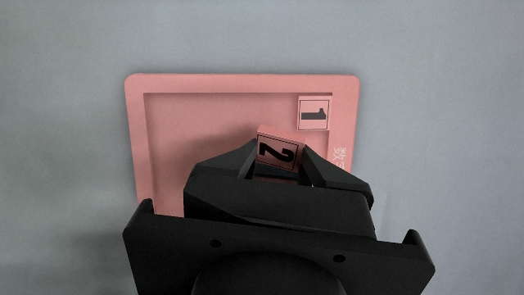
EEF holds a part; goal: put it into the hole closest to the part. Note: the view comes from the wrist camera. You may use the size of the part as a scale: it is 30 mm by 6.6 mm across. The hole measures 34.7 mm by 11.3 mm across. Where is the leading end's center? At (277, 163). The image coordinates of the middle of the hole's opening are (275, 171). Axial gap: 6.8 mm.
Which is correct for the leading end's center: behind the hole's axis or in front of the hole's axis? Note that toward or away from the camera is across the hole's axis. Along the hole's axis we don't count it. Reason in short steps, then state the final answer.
Leading end at (277, 163), hole at (275, 171)
Gap along the axis ≈ 6.8 mm
Pushed straight in, it lands at (276, 169)
Its miss has a component of 2.5 px away from the viewer
Scale that way ≈ 1.16 px/mm
Offset = 2.5 / 1.16 = 2.2 mm
Final answer: Behind
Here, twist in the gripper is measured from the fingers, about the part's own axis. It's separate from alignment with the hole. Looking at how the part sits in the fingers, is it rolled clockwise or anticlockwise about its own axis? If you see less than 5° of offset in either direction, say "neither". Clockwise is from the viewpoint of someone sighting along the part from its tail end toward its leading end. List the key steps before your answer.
Across its leading end, its midline runs from (256, 157) to (298, 169)
Square in the fingers, that would run from (255, 161) to (299, 166)
So it's rolled about 11° clockwise
Final answer: Clockwise
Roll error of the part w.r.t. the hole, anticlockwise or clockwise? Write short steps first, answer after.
Across its leading end, its midline runs from (256, 157) to (298, 169)
Matched to the hole, that would run from (255, 161) to (299, 166)
So it's rolled about 11° clockwise
Final answer: Clockwise
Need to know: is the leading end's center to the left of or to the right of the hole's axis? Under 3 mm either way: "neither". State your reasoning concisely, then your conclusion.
Leading end at (277, 163), hole at (275, 171)
Gap along the axis ≈ 6.8 mm
Pushed straight in, it lands at (276, 169)
Its miss has a component of 0.5 px to the right
Scale that way ≈ 1.44 px/mm
Offset = 0.5 / 1.44 = 0.3 mm
Final answer: neither
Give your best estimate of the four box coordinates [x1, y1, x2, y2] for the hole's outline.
[249, 162, 300, 181]
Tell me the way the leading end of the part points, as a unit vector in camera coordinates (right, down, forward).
[-0.06, 0.65, 0.76]
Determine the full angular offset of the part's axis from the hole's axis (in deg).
1°
